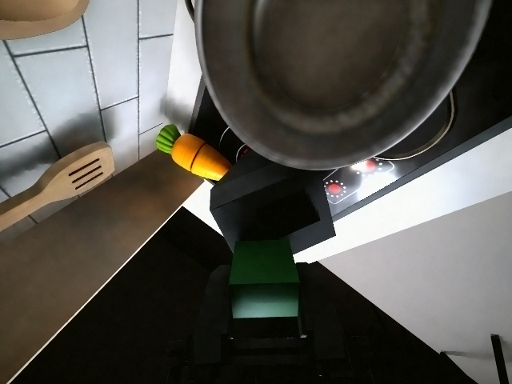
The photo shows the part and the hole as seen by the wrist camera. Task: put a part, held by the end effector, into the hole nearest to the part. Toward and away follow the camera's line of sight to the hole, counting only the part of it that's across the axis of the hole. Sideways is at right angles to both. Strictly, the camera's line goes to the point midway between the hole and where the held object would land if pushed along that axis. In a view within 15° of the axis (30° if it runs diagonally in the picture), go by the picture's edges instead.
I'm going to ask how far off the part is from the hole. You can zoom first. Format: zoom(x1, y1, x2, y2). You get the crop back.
zoom(150, 144, 390, 384)
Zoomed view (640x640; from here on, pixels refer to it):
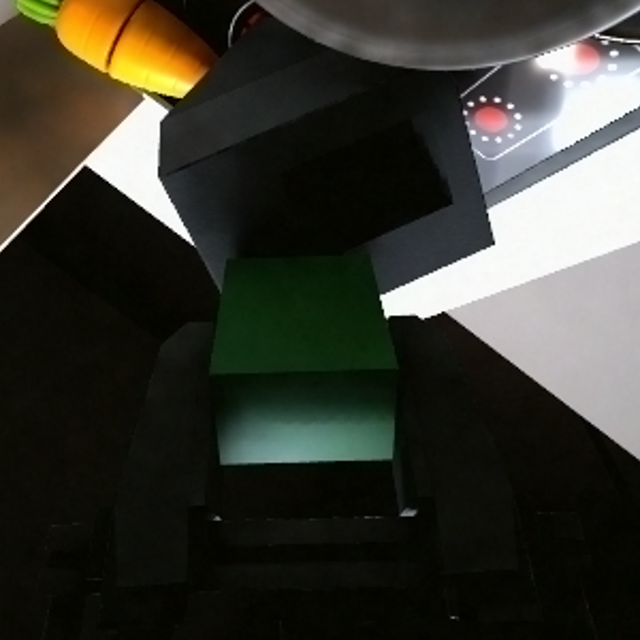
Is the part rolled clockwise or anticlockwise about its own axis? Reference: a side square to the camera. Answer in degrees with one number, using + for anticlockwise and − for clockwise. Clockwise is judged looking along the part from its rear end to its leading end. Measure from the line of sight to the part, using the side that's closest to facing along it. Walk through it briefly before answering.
Across its leading end, its midline runs from (230, 298) to (368, 294)
Square to the camera, that would run from (230, 299) to (368, 293)
So it's rolled about 1° clockwise
=> -1
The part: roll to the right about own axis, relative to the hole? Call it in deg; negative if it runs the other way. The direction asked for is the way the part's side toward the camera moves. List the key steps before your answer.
Across its leading end, its midline runs from (230, 298) to (368, 294)
Matched to the hole, that would run from (235, 315) to (365, 276)
So it's rolled about 18° to the right
=> +18
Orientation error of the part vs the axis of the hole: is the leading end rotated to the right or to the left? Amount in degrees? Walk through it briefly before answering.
Leading end at (299, 296)
30 mm back along its center line: (303, 390)
If it were straight, that would be at (330, 385)
The difference has a component of 25.5 px to the left
At about 4.6 px/mm, that's 25.5 / 4.6 = 5.5 mm
Its rear end leans asin(5.5 / 30) = 11° that way, so its leading end points to the right
=> 11° right
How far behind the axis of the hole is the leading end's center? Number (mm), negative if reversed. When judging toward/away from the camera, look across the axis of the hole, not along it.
+14.8
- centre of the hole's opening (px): (371, 189)
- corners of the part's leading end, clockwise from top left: (226, 258), (369, 253), (367, 332), (233, 336)
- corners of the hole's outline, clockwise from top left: (280, 174), (428, 109), (453, 203), (318, 263)
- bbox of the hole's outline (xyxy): [280, 109, 453, 263]
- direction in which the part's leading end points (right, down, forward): [0.00, -0.39, 0.92]
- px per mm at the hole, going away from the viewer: 3.1
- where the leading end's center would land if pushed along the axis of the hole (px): (293, 280)
